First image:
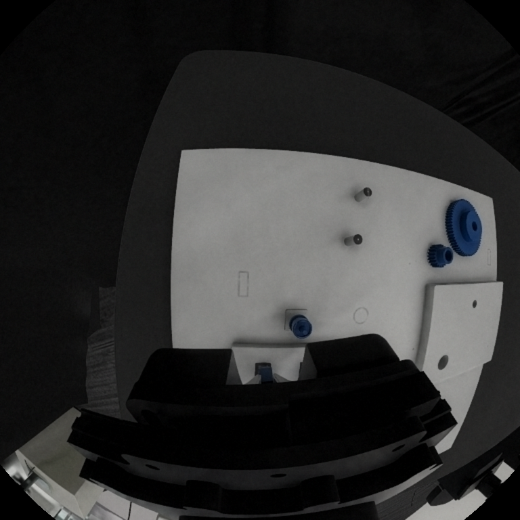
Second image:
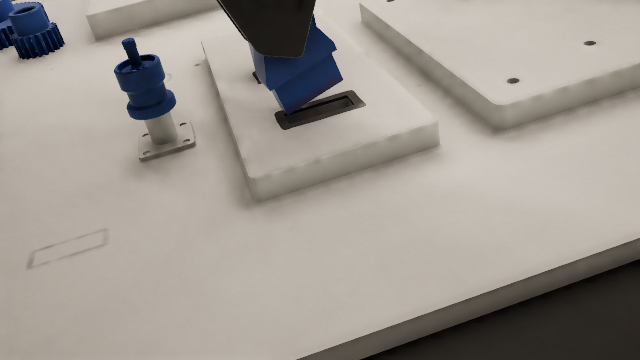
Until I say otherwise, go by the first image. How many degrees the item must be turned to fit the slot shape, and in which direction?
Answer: 8° clockwise

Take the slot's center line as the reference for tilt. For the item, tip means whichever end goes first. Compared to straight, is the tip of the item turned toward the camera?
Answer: No

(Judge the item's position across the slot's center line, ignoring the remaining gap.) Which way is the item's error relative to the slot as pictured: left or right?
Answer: Right

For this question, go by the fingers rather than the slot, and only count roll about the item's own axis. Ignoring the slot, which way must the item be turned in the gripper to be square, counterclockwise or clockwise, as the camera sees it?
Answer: It must be turned clockwise in the gripper.
